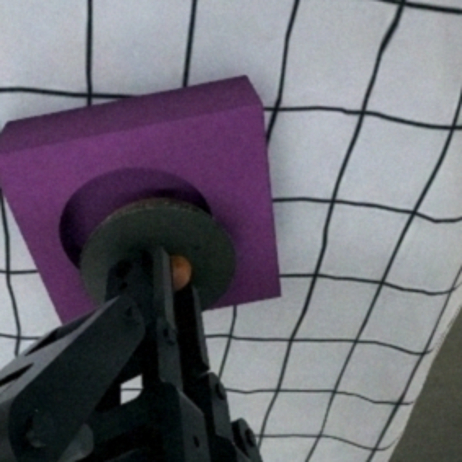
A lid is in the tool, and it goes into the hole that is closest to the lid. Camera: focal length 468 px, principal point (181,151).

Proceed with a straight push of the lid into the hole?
Not yet. Shift the lid 0.8 cm left and 0.8 cm toward the camera. Then guide it straight in.
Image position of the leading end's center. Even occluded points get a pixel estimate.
(157,250)
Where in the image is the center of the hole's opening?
(137,233)
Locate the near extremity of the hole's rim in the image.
(135,167)
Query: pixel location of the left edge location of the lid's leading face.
(91,253)
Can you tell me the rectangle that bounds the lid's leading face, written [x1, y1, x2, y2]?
[91, 196, 221, 297]
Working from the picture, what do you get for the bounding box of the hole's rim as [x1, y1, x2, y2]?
[59, 167, 213, 289]
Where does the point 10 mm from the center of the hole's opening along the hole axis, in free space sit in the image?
(137,249)
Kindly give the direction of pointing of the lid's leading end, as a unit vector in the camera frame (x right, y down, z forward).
[-0.08, -0.48, 0.87]
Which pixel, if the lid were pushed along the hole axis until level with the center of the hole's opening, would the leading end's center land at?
(157,248)
